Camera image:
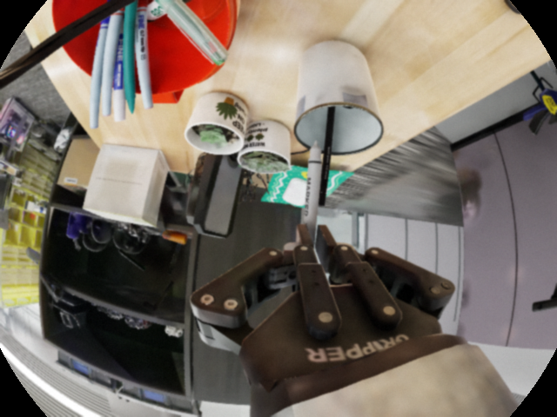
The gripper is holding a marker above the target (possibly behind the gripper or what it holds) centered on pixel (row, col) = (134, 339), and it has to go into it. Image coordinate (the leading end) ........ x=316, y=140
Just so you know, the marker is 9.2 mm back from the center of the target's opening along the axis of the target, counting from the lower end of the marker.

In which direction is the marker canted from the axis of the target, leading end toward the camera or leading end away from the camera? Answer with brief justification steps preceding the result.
If it were straight, the marker would be seen about 57° from end-on
It's seen about 78° from end-on
Its tail end leans 78 - 57 = 21° away from the camera, so its leading end points toward the camera
Final answer: Toward
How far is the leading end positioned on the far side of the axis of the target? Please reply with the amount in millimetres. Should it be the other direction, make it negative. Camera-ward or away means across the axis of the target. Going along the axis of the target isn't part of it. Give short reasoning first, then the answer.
Leading end at x=316, y=140, target at x=339, y=134
Gap along the axis ≈ 9.2 mm
Pushed straight in, it lands at x=316, y=130
Its miss has a component of 3.5 px toward the camera
Scale that way ≈ 0.7 px/mm
Offset = 3.5 / 0.7 = 5.0 mm
Final answer: -5.0
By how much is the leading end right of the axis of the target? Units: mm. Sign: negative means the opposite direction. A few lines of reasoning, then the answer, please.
Leading end at x=316, y=140, target at x=339, y=134
Gap along the axis ≈ 9.2 mm
Pushed straight in, it lands at x=316, y=130
Its miss has a component of 22.9 px left
Scale that way ≈ 1.23 px/mm
Offset = 22.9 / 1.23 = 18.6 mm
Final answer: -18.6
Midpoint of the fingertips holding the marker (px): x=310, y=234
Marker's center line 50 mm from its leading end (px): x=312, y=204
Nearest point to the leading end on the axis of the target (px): x=339, y=143
